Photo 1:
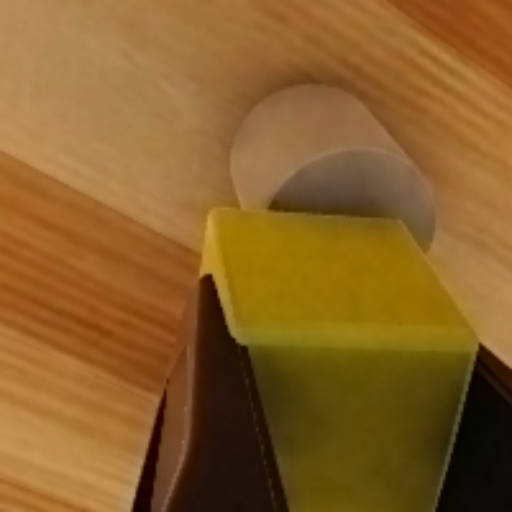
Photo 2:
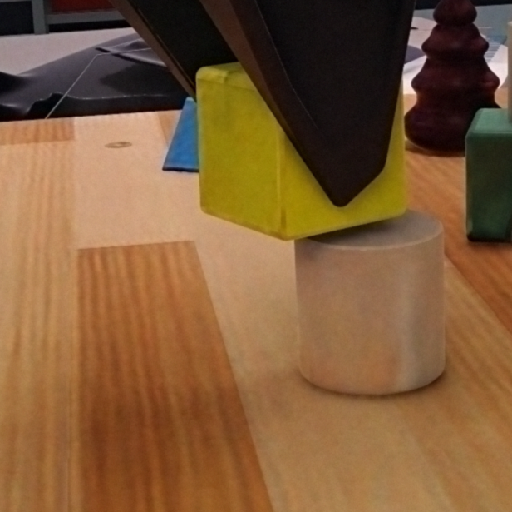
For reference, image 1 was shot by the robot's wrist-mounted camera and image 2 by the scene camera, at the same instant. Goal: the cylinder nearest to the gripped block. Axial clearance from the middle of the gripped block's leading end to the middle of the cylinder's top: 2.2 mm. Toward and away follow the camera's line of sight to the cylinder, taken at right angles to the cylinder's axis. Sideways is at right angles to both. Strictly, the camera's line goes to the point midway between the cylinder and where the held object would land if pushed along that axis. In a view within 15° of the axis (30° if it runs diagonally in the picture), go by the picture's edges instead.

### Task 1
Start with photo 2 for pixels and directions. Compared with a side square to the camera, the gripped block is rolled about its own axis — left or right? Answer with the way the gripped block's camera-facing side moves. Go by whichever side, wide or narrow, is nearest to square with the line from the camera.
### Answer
Right
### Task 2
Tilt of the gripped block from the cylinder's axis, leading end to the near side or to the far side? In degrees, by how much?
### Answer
Near side, 1°
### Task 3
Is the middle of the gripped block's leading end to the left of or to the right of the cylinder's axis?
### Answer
Left
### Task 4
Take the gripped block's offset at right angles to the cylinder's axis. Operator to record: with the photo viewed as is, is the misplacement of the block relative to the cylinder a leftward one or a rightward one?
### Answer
Leftward
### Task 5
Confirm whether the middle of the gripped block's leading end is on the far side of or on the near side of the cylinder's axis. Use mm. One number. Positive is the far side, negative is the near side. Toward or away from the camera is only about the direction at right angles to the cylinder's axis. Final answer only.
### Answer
0.7
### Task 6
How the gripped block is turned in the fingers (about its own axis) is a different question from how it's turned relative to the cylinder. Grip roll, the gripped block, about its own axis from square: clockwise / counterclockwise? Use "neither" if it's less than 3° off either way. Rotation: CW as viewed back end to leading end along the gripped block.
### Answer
Counterclockwise
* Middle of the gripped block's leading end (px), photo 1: x=291, y=298
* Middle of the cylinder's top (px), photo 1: x=349, y=234
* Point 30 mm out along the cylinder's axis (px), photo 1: x=422, y=365
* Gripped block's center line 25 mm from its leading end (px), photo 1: x=331, y=417
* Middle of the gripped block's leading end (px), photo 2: x=302, y=215
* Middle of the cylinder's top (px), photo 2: x=368, y=224
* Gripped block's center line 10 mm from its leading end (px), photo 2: x=300, y=164
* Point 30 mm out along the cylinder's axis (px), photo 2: x=364, y=71
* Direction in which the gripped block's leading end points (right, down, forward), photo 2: [0.05, 0.97, 0.26]
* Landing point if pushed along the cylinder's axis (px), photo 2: x=302, y=226
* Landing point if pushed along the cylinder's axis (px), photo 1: x=288, y=289
